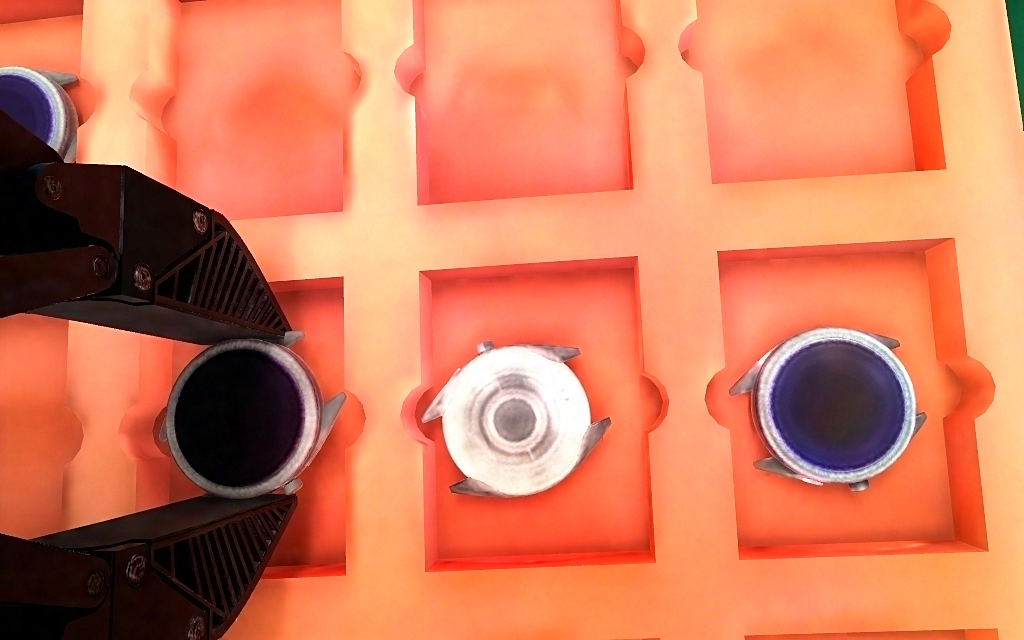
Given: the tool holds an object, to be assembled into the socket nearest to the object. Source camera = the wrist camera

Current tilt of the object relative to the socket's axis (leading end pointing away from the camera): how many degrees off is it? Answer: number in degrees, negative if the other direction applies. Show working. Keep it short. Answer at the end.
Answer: If it were straight, the object would be seen about 26° from end-on
It's seen about 25° from end-on
Its rear end leans 26 - 25 = 1° towards the camera, so its leading end points away from the camera
Final answer: +1
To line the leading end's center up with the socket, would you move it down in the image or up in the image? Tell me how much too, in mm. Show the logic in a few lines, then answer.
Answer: Leading end at (256, 416), socket at (240, 428)
Gap along the axis ≈ 1.6 mm
Pushed straight in, it lands at (258, 416)
Its miss has a component of 10.8 px up in the image
Scale that way ≈ 3.65 px/mm
Offset = 10.8 / 3.65 = 3.0 mm
Final answer: down, 3.0 mm
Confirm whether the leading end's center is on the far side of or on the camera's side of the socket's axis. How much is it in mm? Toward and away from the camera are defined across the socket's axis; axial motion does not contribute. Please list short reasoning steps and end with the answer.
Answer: Leading end at (256, 416), socket at (240, 428)
Gap along the axis ≈ 1.6 mm
Pushed straight in, it lands at (258, 416)
Its miss has a component of 18.6 px towards the camera
Scale that way ≈ 3.47 px/mm
Offset = 18.6 / 3.47 = 5.4 mm
Final answer: camera's side, 5.4 mm
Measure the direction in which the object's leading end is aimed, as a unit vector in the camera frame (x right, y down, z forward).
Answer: [0.09, 0.13, 0.99]
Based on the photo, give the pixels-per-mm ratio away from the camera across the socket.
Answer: 3.5
